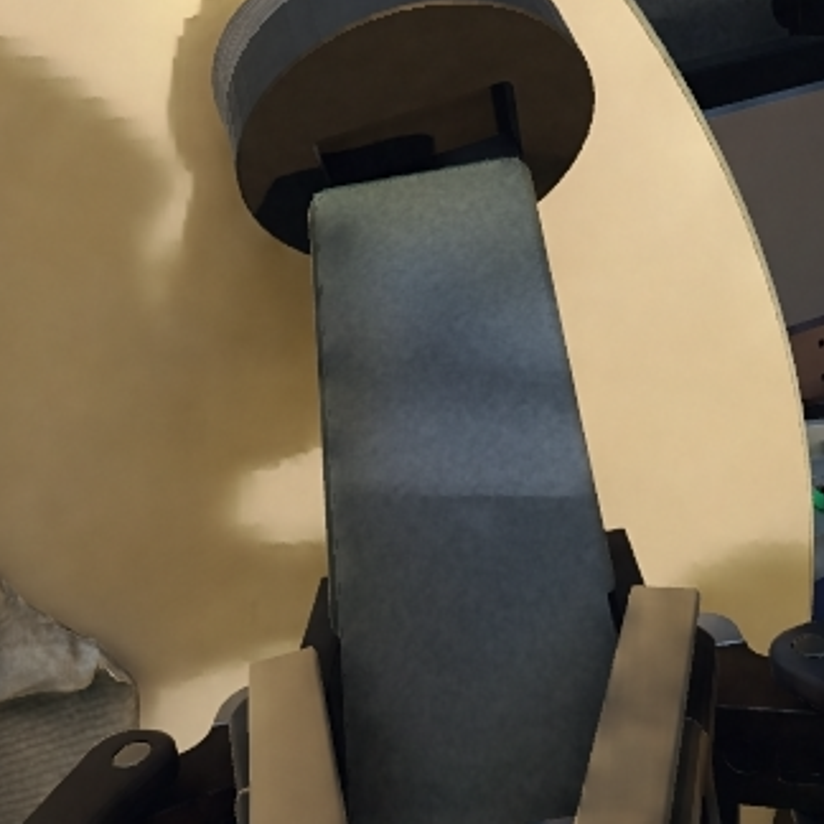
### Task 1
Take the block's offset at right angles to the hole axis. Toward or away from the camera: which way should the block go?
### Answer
Away from the camera

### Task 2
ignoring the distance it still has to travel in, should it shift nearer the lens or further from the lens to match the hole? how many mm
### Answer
further from the lens, 7.8 mm

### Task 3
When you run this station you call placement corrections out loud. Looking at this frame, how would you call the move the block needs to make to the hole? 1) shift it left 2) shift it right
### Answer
2

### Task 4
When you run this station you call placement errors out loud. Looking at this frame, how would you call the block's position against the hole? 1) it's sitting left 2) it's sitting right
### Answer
1

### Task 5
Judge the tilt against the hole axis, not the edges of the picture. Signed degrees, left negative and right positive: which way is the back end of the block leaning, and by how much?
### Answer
-10°

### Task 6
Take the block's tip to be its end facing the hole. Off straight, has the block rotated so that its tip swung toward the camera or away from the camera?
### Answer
Toward the camera
